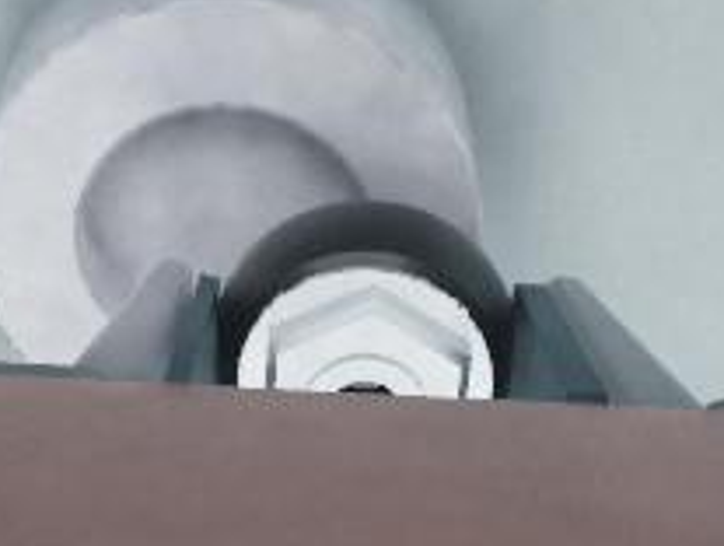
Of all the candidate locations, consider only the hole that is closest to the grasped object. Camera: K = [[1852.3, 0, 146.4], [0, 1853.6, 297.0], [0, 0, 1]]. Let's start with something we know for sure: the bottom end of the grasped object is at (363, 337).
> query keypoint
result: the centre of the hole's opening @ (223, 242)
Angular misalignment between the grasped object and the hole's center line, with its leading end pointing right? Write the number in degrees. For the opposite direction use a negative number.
1

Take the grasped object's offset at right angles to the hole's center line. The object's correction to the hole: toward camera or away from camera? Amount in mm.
Toward camera, 3 mm.

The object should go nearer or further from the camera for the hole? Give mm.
Nearer, 3 mm.

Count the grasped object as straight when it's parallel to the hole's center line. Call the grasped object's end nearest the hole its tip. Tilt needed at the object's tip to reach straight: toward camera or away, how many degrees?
Toward, 3°

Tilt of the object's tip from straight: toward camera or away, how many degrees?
Away, 3°
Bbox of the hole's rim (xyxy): [73, 104, 373, 368]
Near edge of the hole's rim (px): (223, 102)
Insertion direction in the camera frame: [0.08, -0.50, 0.86]
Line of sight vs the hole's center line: 28°
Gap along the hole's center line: 14 mm
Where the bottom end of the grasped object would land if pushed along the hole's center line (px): (360, 267)
